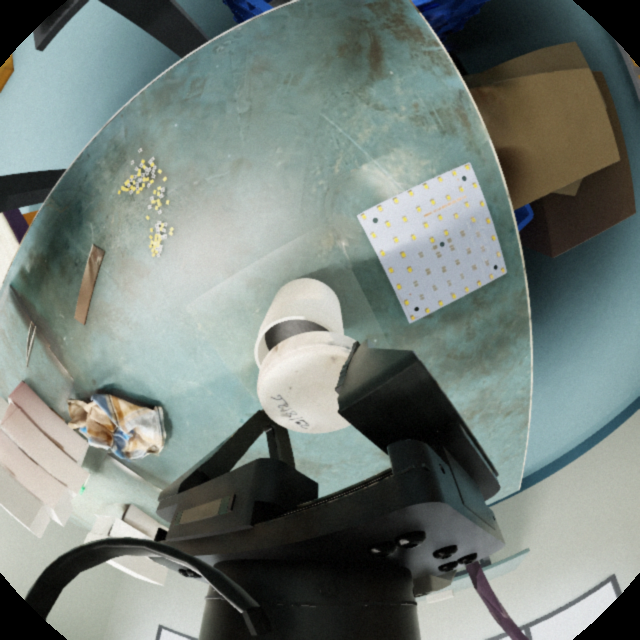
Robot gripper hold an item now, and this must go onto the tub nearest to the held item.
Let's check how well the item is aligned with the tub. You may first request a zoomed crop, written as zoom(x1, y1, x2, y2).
zoom(200, 260, 410, 470)
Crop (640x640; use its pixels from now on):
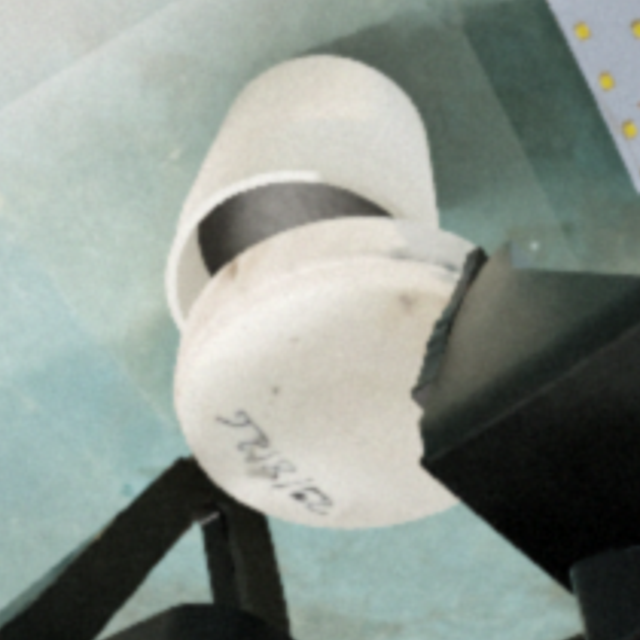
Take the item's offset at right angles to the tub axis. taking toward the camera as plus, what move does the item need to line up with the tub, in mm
+2.4 mm
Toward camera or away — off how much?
2.4 mm away from the camera.
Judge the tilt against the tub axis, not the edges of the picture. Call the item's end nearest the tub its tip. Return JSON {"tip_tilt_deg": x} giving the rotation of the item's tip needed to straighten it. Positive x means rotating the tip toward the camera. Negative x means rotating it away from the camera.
{"tip_tilt_deg": -5}
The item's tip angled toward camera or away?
toward
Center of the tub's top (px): (302, 297)
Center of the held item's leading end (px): (357, 361)
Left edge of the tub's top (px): (164, 282)
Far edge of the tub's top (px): (294, 402)
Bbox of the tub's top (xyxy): [166, 170, 441, 402]
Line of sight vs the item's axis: 43 degrees
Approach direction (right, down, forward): [0.02, -0.43, 0.90]
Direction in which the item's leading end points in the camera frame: [-0.08, -0.51, 0.85]
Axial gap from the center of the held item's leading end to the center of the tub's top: 0.0152 m
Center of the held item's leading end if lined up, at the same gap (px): (295, 344)
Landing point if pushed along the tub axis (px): (359, 312)
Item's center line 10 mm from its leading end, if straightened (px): (355, 397)
